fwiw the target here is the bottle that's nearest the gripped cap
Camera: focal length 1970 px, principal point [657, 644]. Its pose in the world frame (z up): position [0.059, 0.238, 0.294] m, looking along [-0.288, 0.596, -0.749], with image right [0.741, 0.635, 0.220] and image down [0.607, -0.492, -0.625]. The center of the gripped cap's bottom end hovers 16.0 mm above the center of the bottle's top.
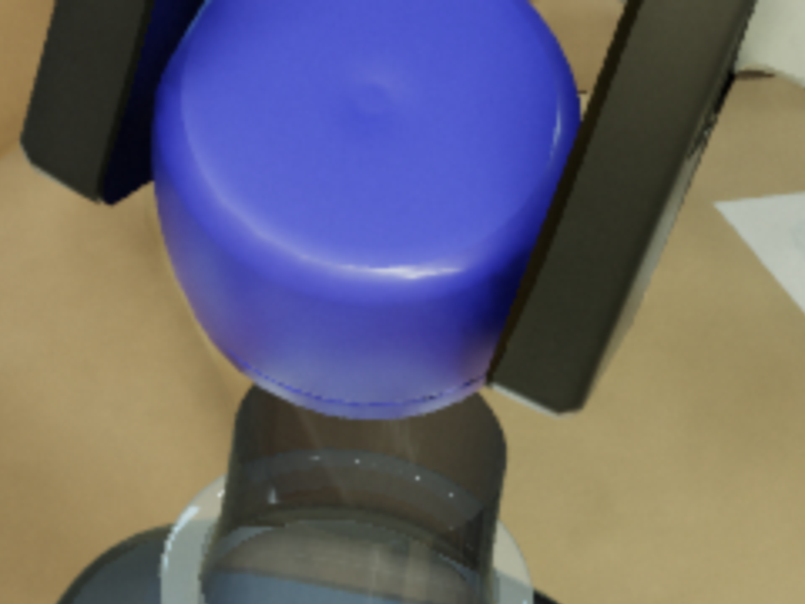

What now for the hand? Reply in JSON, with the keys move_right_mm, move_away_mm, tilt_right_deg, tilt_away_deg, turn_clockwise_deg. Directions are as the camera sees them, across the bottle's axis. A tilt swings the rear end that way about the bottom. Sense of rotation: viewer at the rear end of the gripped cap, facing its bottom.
{"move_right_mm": 2.5, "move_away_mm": -4.3, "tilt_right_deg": 3, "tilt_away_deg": 23, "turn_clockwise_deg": 0}
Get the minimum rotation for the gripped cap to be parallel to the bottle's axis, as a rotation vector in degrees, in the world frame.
[-20, -13, 0]
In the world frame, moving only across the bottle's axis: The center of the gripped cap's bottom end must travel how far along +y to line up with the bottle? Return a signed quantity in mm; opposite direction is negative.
-1.7
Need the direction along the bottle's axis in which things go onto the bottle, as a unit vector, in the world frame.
[0.00, 0.00, -1.00]
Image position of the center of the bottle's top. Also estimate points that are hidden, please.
[373, 439]
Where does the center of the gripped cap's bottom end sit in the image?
[369, 251]
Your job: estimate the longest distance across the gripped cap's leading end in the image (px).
380 px
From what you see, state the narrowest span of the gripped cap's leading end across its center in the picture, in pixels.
337 px
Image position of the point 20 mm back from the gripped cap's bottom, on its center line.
[371, 113]
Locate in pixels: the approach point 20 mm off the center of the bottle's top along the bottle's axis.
[402, 252]
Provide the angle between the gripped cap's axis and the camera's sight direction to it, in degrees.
27.3°
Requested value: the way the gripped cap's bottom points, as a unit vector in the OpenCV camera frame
[-0.15, 0.28, 0.95]
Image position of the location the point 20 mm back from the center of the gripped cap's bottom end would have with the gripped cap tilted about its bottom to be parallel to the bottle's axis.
[401, 30]
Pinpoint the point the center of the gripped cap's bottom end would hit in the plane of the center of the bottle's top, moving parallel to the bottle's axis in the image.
[348, 398]
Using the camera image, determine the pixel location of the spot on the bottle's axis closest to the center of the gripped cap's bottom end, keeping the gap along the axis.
[396, 292]
